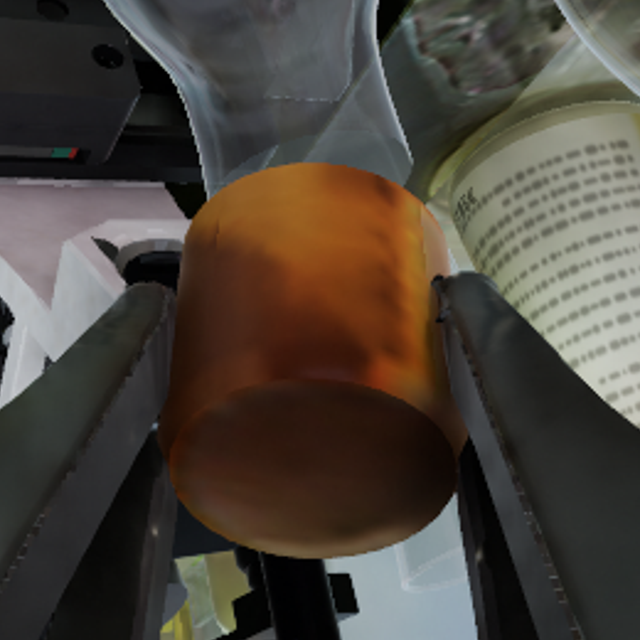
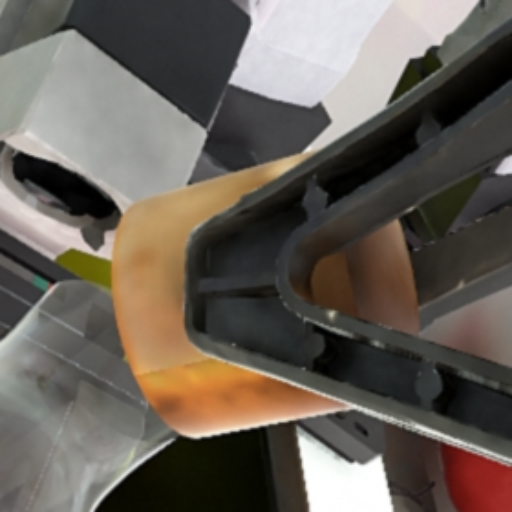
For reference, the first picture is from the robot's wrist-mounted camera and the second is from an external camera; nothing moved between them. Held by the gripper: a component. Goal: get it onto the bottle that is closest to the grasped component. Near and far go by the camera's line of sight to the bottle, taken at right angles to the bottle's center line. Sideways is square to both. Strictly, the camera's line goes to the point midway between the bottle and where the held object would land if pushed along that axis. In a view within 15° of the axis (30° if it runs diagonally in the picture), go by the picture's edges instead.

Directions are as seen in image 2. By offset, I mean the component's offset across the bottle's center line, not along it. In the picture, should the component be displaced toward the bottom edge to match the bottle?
No

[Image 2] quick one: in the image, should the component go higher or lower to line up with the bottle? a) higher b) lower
a

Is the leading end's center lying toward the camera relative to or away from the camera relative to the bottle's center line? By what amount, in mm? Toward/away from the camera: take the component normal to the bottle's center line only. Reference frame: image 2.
away, 2.0 mm

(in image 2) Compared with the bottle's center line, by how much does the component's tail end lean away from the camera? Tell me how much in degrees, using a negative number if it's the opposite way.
+1

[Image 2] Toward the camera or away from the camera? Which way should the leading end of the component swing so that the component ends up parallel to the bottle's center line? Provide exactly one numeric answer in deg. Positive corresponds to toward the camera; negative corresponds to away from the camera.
-1

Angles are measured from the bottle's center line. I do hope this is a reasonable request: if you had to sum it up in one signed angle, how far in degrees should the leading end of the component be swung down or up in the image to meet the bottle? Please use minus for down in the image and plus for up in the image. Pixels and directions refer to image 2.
-24°

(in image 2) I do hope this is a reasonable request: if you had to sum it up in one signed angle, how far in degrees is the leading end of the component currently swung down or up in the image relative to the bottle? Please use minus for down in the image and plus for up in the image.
+24°
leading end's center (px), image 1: (314,264)
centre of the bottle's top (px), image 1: (312,188)
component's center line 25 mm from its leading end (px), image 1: (313,443)
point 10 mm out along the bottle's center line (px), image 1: (332,260)
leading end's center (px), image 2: (178,318)
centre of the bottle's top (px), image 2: (119,359)
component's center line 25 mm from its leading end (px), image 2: (355,277)
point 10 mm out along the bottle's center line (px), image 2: (168,317)
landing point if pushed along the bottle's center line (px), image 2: (130,359)
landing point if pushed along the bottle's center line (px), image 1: (295,192)
